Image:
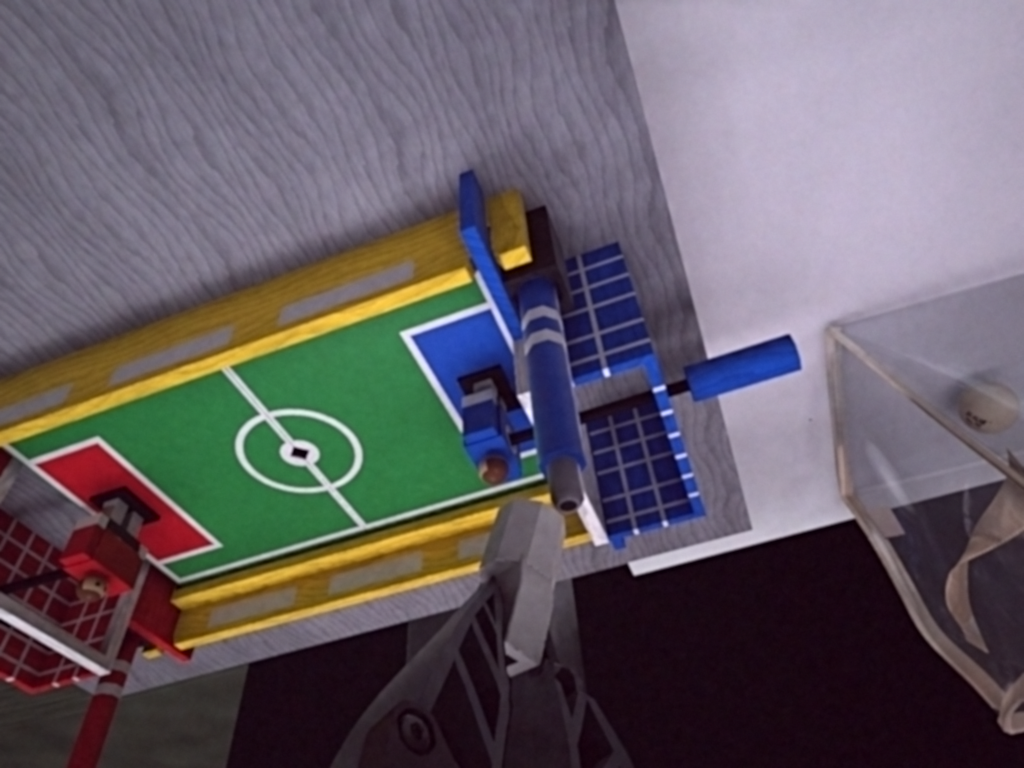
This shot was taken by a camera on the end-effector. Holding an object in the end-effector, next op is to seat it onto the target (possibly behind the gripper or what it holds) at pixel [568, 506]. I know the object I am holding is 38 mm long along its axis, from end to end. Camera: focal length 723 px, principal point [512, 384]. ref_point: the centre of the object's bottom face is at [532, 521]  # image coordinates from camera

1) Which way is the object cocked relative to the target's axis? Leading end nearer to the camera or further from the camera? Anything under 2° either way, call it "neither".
further
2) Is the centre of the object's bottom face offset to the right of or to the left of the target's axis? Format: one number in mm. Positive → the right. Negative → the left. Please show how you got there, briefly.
Leading end at [532, 521], target at [568, 506]
Gap along the axis ≈ 5.6 mm
Pushed straight on, it lands at [530, 502]
Its miss has a component of 37.7 px to the left
Scale that way ≈ 4.07 px/mm
Offset = 37.7 / 4.07 = 9.3 mm
Final answer: -9.3
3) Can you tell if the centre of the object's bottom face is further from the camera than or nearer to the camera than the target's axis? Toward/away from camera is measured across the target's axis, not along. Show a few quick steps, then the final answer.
Leading end at [532, 521], target at [568, 506]
Gap along the axis ≈ 5.6 mm
Pushed straight on, it lands at [530, 502]
Its miss has a component of 7.6 px nearer to the camera
Scale that way ≈ 2.54 px/mm
Offset = 7.6 / 2.54 = 3.0 mm
Final answer: nearer
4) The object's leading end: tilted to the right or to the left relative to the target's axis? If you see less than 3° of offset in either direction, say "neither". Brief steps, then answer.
Leading end at [532, 521]
20 mm back along its center line: [512, 591]
If it were straight, that would be at [539, 595]
The difference has a component of 25.9 px to the left
At about 4.57 px/mm, that's 25.9 / 4.57 = 5.7 mm
Its back end leans asin(5.7 / 20) = 17° that way, so its leading end points to the right
Final answer: right
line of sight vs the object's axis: 52°
